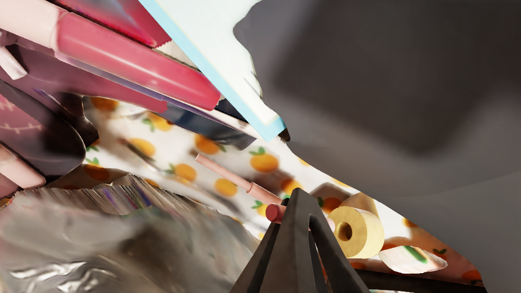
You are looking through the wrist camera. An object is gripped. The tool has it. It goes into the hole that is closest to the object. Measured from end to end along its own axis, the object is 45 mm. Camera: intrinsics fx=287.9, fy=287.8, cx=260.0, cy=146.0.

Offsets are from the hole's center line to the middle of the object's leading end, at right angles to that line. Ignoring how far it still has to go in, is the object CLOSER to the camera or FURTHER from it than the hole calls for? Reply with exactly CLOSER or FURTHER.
CLOSER

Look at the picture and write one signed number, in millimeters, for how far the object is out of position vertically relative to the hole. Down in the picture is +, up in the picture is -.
-2 mm

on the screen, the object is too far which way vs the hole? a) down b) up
b

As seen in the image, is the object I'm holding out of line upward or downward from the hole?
upward

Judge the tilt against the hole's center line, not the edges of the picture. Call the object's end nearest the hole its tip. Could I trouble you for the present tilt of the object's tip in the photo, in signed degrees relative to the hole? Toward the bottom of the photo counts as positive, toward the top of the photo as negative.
+4°

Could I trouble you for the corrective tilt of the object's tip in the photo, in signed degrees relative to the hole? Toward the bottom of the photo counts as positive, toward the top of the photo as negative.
-4°

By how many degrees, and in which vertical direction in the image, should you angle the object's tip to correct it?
4° up
